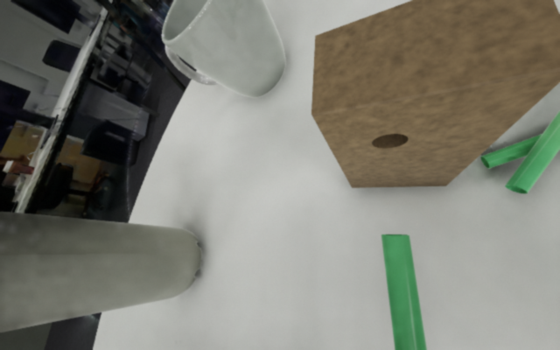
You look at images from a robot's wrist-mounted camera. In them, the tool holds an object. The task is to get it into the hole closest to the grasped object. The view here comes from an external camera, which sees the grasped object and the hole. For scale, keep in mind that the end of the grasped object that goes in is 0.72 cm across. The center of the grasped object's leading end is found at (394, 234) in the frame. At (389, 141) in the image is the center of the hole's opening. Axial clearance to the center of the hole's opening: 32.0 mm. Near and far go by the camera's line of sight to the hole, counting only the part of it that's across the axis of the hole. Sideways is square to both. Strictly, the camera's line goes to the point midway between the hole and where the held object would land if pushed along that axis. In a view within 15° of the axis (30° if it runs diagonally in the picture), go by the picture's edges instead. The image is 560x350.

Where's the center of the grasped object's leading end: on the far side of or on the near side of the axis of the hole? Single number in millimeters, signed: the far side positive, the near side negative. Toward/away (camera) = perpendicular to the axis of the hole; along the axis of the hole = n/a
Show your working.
Leading end at (394, 234), hole at (389, 141)
Gap along the axis ≈ 32.0 mm
Pushed straight in, it lands at (387, 135)
Its miss has a component of 6.2 px to the near side
Scale that way ≈ 1.28 px/mm
Offset = 6.2 / 1.28 = 4.8 mm
So: -4.8
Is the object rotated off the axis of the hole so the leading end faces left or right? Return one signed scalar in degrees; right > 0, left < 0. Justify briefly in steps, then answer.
Leading end at (394, 234)
20 mm back along its center line: (405, 313)
If it were straight, that would be at (400, 314)
The difference has a component of 5.4 px right
At about 4.55 px/mm, that's 5.4 / 4.55 = 1.2 mm
Its back end leans asin(1.2 / 20) = 3° that way, so its leading end points left
So: -3
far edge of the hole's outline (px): (389, 148)
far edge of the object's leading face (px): (394, 234)
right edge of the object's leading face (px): (409, 235)
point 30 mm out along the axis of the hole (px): (395, 228)
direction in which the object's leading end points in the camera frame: [0.00, -0.97, 0.25]
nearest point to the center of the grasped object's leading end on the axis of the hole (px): (396, 235)
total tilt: 5°
